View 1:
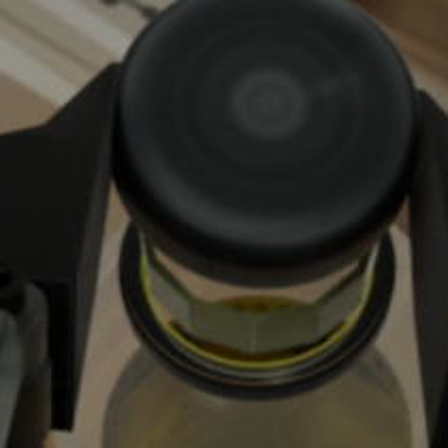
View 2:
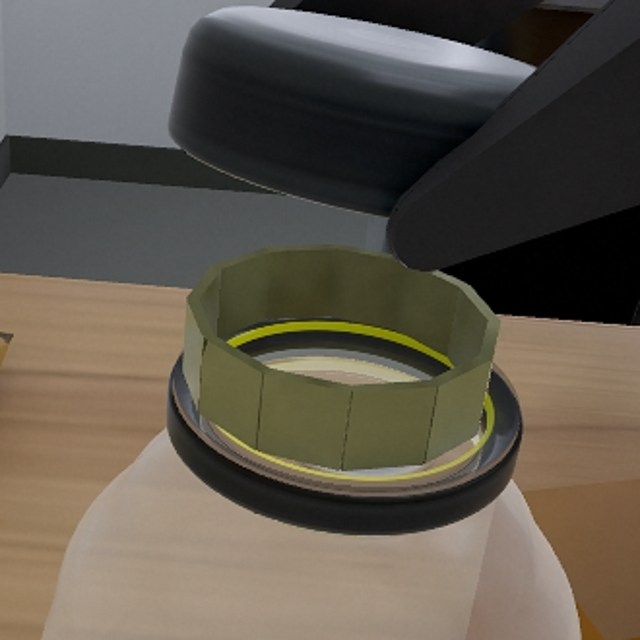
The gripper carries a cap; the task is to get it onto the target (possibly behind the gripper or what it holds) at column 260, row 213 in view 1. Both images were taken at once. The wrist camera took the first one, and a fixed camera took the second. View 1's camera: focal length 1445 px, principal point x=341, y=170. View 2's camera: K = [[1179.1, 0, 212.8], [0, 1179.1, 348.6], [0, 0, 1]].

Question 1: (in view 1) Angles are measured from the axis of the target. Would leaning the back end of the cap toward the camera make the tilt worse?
Yes

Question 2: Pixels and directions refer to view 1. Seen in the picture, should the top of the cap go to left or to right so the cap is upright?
left
